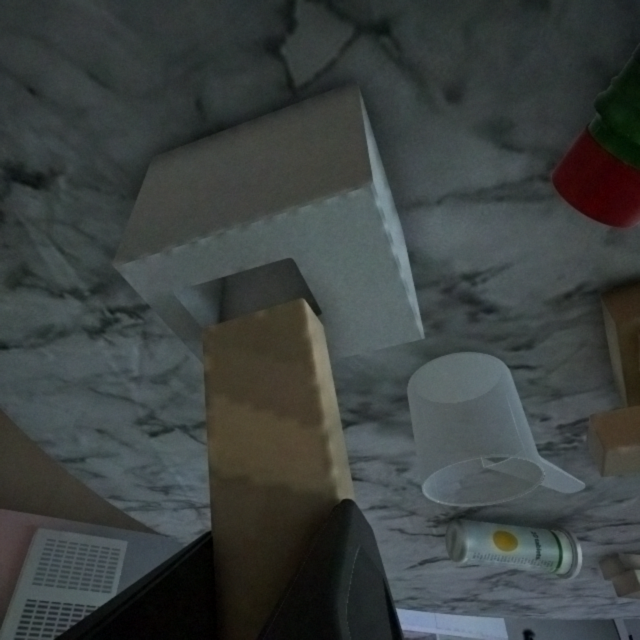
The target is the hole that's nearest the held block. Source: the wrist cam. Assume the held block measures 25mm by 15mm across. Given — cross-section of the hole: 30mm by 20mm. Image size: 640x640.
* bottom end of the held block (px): [264, 326]
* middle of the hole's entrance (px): [249, 303]
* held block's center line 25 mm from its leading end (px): [276, 429]
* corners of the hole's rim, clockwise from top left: [172, 291], [292, 256], [323, 314], [214, 342]
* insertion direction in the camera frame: [-0.02, -0.75, 0.66]
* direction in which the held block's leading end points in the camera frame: [-0.16, -0.86, 0.49]
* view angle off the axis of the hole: 46.8 degrees
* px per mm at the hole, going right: 4.2
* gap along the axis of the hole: 0.005 m
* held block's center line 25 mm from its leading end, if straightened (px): [257, 420]
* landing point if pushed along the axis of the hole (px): [265, 309]
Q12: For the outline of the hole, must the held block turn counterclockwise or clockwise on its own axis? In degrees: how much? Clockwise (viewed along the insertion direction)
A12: counterclockwise, 1.4 degrees
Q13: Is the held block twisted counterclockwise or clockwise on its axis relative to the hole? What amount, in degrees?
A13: clockwise, 1.4 degrees
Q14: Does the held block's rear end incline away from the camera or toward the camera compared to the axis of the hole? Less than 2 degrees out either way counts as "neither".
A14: away
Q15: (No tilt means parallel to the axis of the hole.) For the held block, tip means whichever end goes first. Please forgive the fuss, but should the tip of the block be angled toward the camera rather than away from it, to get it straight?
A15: No
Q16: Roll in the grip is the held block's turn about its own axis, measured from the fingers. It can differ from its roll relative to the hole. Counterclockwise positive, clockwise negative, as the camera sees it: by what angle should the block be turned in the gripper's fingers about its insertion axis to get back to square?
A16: 2.4°
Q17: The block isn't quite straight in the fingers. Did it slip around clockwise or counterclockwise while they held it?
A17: It slipped around clockwise, 2.4 degrees.
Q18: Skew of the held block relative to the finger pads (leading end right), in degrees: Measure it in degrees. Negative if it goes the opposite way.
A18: 0.3
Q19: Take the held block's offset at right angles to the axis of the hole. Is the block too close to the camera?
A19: No.
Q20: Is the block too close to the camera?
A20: No.
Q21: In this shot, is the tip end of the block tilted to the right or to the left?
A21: It's tilted to the left.
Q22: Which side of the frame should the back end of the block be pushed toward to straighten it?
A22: Left
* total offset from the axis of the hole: 0.004 m
